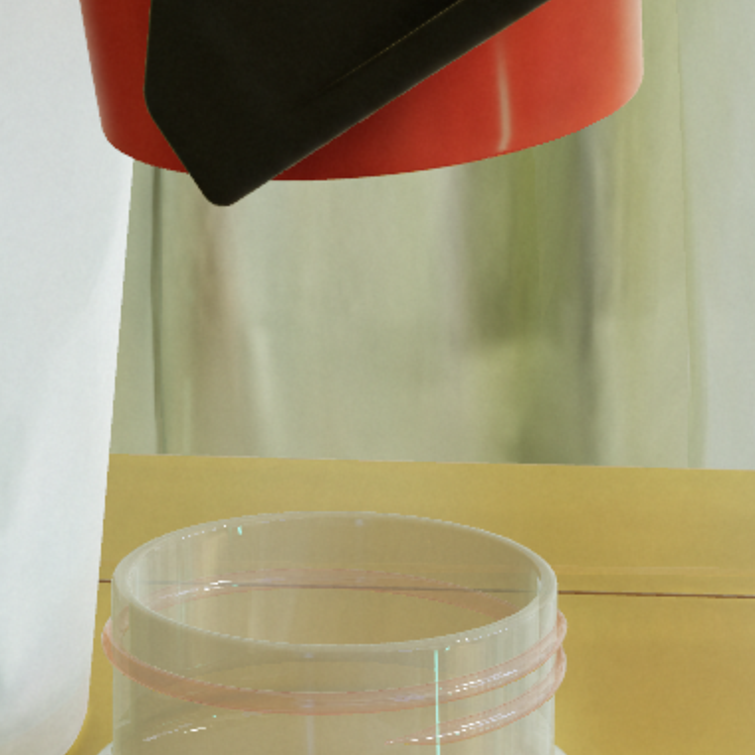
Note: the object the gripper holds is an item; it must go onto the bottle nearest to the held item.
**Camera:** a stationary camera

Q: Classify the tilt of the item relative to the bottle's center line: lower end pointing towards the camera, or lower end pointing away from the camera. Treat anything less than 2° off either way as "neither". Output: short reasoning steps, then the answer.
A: If it were straight, the item would be seen about 77° from end-on
It's seen about 74° from end-on
Its top leans 77 - 74 = 3° towards the camera, so its lower end points away from the camera
Answer: Away
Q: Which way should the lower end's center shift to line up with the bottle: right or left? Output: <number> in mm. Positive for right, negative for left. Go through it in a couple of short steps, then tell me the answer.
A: Lower end at (372, 100), bottle at (335, 575)
Gap along the axis ≈ 50.0 mm
Pushed straight on, it lands at (367, 605)
Its miss has a component of 32.6 px right
Scale that way ≈ 10.21 px/mm
Offset = 32.6 / 10.21 = 3.2 mm
Answer: -3.2
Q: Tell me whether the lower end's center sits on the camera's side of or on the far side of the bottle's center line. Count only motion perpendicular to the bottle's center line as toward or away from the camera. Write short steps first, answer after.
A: Lower end at (372, 100), bottle at (335, 575)
Gap along the axis ≈ 50.0 mm
Pushed straight on, it lands at (367, 605)
Its miss has a component of 29.2 px towards the camera
Scale that way ≈ 3.23 px/mm
Offset = 29.2 / 3.23 = 9.0 mm
Answer: Camera's side
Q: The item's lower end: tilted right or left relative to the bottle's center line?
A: Right
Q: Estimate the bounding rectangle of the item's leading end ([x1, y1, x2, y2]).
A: [103, 25, 644, 182]
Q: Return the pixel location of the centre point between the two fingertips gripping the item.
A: (309, 60)
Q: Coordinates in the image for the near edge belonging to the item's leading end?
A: (374, 178)
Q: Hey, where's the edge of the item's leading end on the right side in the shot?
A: (643, 74)
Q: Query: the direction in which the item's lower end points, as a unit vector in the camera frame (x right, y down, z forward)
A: [0.09, 0.92, 0.37]
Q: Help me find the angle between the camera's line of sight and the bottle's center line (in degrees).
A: 72°
